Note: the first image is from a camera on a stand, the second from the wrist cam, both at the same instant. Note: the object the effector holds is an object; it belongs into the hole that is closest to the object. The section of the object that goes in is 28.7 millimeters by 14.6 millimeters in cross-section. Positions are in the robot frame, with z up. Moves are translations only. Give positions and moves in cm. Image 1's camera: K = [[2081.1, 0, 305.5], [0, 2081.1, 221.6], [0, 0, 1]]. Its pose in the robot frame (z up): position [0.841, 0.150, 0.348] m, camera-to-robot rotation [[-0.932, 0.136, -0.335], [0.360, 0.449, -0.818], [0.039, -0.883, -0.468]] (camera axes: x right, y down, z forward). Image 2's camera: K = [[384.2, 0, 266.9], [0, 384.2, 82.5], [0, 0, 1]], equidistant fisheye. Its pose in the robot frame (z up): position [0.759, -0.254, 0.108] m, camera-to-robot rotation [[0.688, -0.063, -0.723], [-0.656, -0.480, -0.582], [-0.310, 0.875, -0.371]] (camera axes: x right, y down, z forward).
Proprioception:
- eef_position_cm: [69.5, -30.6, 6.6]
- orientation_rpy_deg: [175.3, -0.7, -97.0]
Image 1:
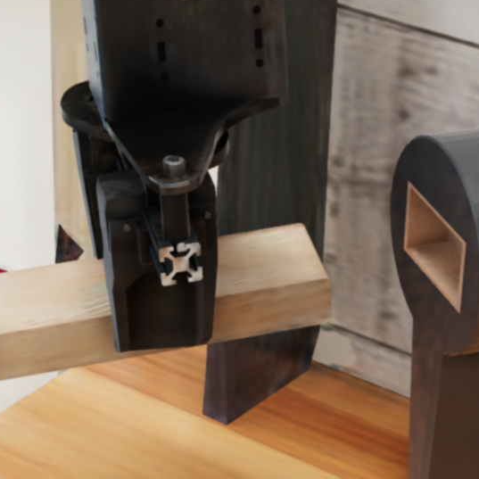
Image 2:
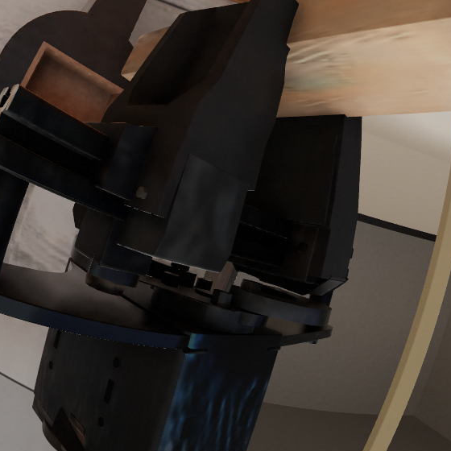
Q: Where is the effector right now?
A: [69.5, -30.6, 6.6]

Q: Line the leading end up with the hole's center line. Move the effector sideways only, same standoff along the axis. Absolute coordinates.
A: [69.5, -28.8, 7.9]

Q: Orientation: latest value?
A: [175.3, -0.7, -97.0]

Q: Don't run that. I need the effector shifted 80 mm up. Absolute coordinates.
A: [69.5, -30.6, 14.6]
